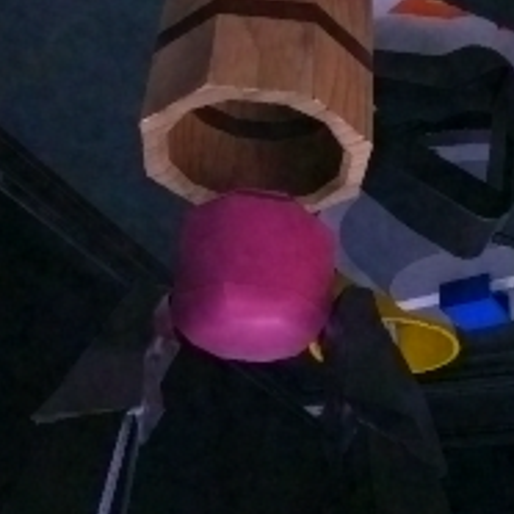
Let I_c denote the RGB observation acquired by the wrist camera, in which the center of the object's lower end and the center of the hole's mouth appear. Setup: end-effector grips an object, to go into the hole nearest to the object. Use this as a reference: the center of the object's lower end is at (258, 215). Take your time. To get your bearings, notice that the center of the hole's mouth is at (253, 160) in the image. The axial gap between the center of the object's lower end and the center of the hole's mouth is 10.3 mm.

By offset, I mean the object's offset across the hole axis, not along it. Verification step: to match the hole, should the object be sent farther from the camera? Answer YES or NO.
NO
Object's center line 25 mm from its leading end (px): (246, 342)
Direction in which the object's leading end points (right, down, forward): [0.10, -0.90, 0.43]
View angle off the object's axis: 60.1°
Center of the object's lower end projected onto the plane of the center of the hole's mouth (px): (262, 169)
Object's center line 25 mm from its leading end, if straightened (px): (245, 341)
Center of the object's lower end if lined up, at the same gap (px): (248, 207)
